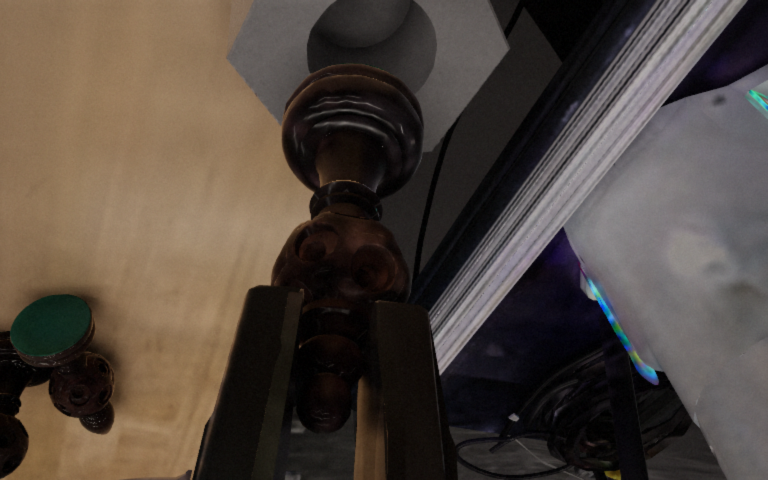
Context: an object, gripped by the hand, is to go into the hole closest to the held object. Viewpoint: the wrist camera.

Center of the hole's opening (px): (372, 54)
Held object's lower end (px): (354, 123)
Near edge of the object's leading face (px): (338, 60)
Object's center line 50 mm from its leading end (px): (335, 311)
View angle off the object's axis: 32.7 degrees
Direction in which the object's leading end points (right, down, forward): [0.02, -0.68, 0.73]
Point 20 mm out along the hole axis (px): (383, 97)
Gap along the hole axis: 30.9 mm
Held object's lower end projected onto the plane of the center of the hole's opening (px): (341, 53)
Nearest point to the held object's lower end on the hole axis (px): (390, 124)
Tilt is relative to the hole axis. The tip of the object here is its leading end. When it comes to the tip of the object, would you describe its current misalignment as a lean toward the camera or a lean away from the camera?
Away
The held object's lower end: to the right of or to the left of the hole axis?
Left
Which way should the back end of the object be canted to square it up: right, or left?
It should be canted right.
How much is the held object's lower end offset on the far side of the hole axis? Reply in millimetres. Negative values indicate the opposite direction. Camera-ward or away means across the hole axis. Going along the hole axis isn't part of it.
-2.1
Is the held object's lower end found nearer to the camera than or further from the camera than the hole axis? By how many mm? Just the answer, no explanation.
Nearer, 2.1 mm
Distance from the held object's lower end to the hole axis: 7.6 mm
